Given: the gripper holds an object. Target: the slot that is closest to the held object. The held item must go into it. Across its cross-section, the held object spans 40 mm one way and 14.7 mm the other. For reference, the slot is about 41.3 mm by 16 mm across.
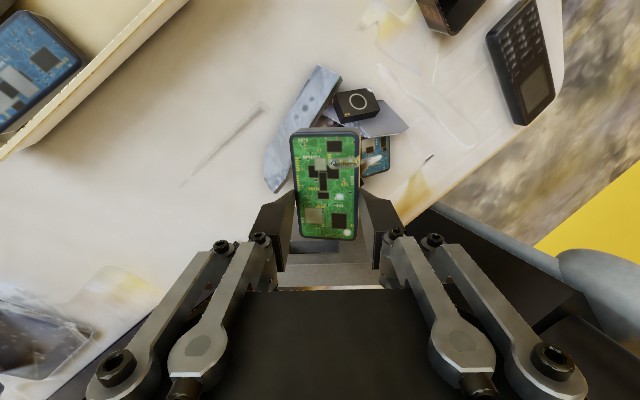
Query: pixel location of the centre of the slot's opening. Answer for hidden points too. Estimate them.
x=312, y=246
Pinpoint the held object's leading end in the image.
x=329, y=234
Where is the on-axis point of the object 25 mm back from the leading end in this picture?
x=327, y=202
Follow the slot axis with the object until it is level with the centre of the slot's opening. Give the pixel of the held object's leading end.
x=330, y=256
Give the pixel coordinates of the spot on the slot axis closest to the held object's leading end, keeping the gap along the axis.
x=311, y=225
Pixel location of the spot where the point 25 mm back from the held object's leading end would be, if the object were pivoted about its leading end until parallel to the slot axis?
x=327, y=202
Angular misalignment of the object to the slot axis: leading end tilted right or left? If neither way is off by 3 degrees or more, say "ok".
ok
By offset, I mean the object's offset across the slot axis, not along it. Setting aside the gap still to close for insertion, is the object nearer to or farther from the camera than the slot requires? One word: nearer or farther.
nearer
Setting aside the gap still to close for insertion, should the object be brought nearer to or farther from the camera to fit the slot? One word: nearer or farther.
farther
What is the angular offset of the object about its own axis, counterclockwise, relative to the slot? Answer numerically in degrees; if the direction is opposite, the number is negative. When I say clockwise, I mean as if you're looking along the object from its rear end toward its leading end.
-9
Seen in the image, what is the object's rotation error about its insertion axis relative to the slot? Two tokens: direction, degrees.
clockwise 9
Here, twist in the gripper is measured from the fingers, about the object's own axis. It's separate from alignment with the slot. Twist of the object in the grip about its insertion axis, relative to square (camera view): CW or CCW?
CW
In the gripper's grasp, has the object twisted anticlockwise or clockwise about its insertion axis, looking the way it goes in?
Clockwise
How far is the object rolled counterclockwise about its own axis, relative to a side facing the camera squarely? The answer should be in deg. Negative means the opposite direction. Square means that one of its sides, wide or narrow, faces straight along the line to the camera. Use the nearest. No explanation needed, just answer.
-10
